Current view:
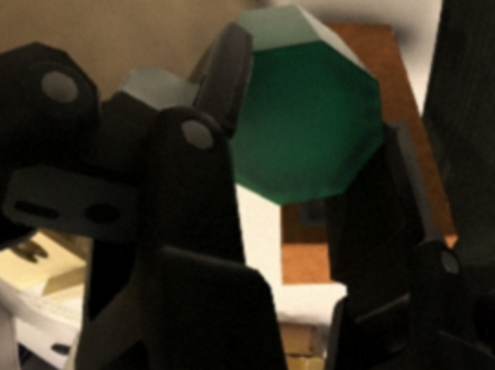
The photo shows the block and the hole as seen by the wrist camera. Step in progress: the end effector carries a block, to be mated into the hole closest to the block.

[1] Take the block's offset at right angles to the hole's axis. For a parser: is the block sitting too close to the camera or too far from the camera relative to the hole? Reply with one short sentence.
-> It is too close to the camera.
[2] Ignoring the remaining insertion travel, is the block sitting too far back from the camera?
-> No.
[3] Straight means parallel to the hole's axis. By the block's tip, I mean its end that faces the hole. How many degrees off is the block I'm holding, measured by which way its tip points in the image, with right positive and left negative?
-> 12°
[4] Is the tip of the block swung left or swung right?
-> It's swung right.
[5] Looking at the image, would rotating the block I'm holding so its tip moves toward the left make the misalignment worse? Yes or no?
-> No
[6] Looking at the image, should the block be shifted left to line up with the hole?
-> No
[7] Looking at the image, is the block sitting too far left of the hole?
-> Yes
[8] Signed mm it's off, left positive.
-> 19 mm
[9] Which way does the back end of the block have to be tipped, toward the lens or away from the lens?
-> Toward the lens
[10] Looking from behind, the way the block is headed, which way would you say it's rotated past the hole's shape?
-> Counterclockwise.
